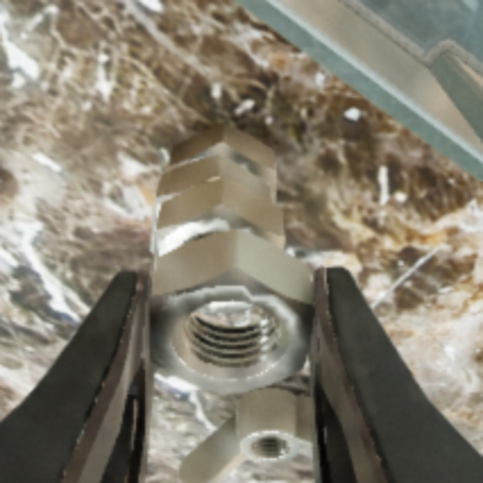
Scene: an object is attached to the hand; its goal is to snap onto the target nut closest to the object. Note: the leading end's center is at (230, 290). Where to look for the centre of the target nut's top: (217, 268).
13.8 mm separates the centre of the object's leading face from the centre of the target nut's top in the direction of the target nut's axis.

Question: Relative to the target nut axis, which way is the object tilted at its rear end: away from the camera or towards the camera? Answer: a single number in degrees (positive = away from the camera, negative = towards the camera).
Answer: +0.7

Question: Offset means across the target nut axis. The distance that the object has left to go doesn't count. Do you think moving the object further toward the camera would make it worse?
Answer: Yes

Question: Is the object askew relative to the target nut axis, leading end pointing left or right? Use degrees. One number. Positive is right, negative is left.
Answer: -0.5

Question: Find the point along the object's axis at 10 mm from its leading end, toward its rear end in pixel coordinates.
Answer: (230, 331)

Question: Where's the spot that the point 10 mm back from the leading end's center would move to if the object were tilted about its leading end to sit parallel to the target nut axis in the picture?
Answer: (229, 331)

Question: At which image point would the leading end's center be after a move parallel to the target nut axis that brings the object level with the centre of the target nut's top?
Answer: (232, 243)
